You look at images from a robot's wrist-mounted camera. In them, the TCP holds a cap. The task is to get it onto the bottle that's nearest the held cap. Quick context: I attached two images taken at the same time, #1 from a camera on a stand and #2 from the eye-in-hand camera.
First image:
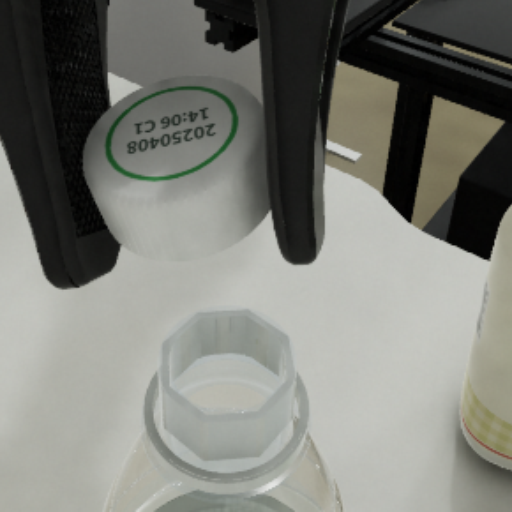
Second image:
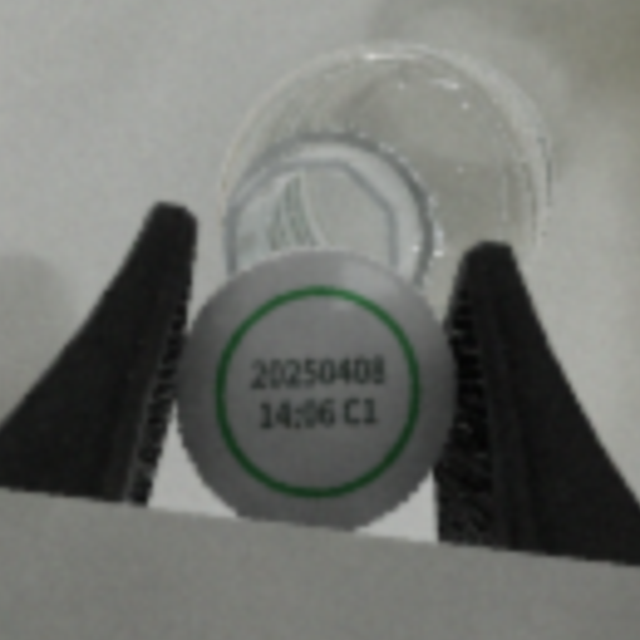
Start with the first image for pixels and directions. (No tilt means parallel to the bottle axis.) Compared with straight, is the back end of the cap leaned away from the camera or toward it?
Toward the camera

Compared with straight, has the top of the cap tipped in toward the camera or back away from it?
It has tipped 7.1 degrees in toward the camera.

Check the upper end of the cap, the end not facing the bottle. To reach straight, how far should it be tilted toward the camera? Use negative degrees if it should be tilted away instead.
-7.1°

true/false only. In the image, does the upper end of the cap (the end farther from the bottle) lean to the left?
true

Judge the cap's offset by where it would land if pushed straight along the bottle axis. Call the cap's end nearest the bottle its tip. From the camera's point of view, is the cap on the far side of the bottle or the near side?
The far side

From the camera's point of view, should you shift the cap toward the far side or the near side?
The near side

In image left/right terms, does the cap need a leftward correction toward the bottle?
No

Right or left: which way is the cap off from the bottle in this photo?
It's off to the left.

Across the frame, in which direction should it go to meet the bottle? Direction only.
right
